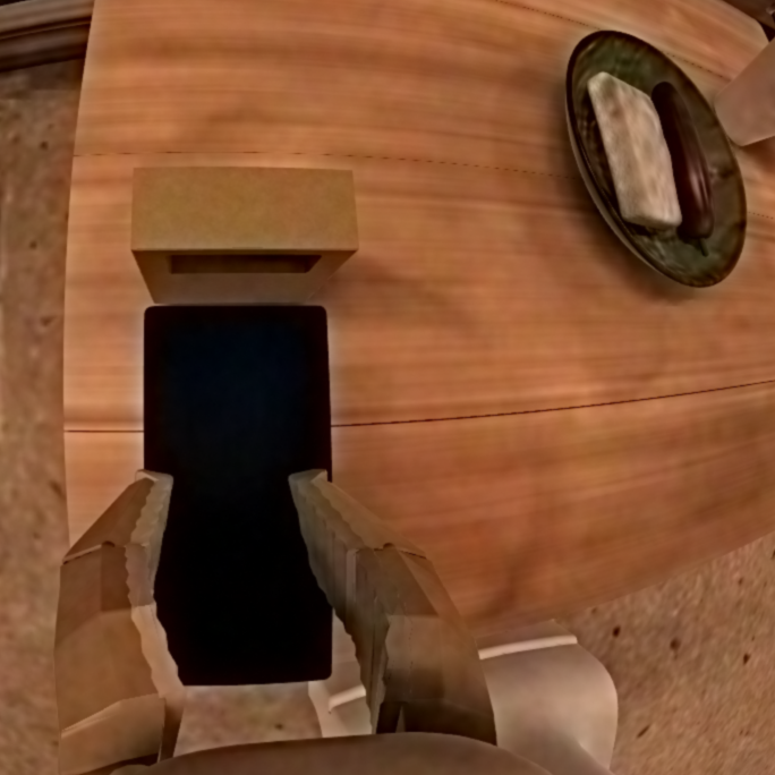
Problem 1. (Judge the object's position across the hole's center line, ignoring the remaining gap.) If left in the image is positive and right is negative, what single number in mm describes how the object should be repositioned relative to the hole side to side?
-3.2 mm
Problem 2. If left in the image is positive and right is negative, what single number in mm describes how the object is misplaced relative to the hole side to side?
+3.2 mm
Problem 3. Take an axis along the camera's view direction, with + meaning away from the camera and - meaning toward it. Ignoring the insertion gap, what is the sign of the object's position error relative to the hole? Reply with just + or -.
-
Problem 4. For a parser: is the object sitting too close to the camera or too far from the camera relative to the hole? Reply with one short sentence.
It is too close to the camera.
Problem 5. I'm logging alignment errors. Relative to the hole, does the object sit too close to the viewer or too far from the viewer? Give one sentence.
It sits too close to the viewer.
